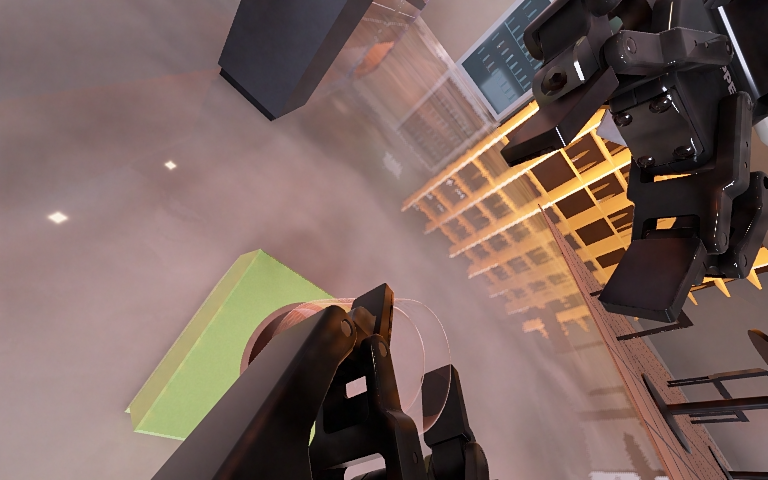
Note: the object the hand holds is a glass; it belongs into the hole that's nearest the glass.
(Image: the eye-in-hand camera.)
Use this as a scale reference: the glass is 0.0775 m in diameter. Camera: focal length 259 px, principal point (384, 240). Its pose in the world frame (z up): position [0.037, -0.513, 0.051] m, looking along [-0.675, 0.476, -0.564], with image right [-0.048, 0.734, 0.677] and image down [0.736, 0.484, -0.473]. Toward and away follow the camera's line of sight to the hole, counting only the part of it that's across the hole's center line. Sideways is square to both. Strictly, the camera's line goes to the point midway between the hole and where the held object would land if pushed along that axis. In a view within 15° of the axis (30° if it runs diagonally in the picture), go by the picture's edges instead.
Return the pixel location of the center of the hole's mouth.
(298, 357)

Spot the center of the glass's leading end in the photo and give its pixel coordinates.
(319, 353)

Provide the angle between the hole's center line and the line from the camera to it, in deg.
30.7 degrees

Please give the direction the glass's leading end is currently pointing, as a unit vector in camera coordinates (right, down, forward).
[-0.68, 0.26, 0.69]

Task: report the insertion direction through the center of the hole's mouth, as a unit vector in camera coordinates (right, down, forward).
[-0.72, 0.15, 0.68]

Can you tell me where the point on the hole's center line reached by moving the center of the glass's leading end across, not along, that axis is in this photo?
(321, 364)

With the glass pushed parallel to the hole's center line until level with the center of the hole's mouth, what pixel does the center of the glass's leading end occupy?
(296, 347)

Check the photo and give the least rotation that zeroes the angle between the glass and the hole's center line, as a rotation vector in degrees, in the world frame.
[-5, 4, 1]

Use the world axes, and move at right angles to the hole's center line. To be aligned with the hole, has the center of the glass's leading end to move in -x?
No

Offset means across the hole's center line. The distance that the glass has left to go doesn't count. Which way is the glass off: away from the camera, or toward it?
toward

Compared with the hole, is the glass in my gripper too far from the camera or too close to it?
It's too close to the camera.

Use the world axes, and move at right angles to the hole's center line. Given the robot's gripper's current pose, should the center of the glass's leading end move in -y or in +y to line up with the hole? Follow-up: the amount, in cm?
+y, 0.49 cm

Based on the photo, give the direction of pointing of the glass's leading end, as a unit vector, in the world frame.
[-0.25, -0.04, -0.97]

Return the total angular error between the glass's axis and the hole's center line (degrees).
6.4 degrees

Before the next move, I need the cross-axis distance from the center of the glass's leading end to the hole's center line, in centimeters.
0.81 cm
